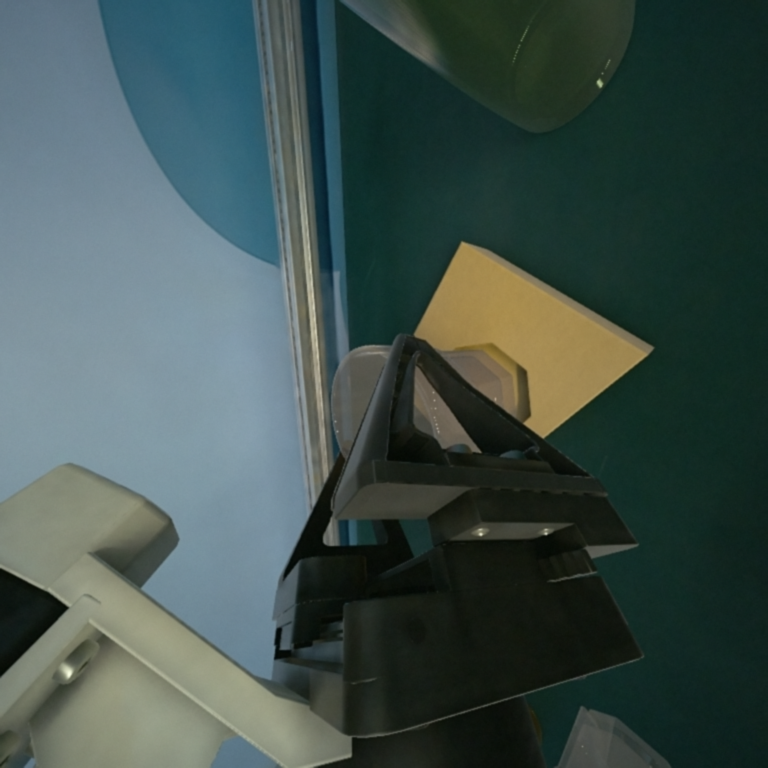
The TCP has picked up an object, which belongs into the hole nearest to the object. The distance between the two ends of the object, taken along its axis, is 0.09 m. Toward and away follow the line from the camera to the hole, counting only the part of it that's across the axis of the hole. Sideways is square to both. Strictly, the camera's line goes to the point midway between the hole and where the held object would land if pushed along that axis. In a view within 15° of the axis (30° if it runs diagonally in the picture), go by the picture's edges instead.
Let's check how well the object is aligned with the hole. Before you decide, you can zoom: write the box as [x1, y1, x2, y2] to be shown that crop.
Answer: [390, 280, 600, 490]
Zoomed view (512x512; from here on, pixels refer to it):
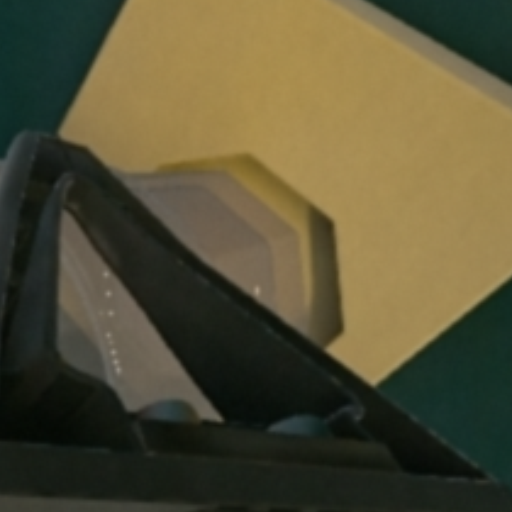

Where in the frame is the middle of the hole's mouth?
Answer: [213, 275]

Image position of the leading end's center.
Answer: [197, 279]

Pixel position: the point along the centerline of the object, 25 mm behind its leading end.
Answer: [147, 297]

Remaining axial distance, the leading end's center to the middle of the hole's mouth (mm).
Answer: 2.6 mm

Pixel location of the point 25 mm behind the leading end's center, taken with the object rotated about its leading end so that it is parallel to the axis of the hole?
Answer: [148, 297]

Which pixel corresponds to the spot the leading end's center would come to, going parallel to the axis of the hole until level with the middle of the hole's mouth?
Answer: [202, 277]

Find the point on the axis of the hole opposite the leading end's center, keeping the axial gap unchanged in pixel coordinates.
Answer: [209, 277]

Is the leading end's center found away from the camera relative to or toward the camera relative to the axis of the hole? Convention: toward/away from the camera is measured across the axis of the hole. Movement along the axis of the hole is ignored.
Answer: away

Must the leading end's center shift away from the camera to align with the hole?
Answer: no

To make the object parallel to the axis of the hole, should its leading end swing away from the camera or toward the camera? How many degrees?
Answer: 1 deg away
